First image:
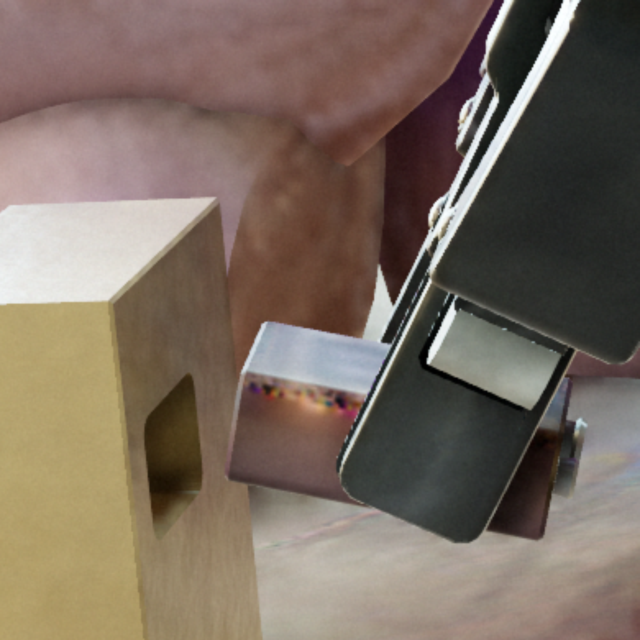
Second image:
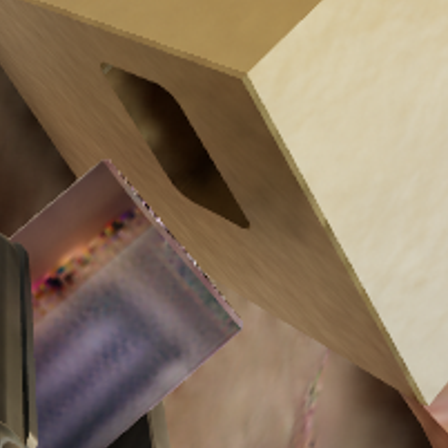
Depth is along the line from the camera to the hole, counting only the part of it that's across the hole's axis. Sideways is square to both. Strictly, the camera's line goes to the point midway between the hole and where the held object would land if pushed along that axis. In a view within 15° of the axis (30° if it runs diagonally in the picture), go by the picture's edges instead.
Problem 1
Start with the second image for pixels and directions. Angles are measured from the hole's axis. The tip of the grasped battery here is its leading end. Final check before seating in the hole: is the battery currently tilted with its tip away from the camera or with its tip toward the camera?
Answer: It is tilted with its tip 15.0° toward the camera.

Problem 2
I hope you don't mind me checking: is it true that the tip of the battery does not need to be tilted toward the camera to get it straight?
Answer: Yes

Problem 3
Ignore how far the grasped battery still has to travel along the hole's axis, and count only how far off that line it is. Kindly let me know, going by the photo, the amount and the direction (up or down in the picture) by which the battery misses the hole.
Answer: Down, 8.9 mm

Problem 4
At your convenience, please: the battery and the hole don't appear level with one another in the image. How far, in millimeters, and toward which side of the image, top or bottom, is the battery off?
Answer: Toward the bottom, 8.9 mm

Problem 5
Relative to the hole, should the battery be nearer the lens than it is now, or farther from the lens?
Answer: Farther
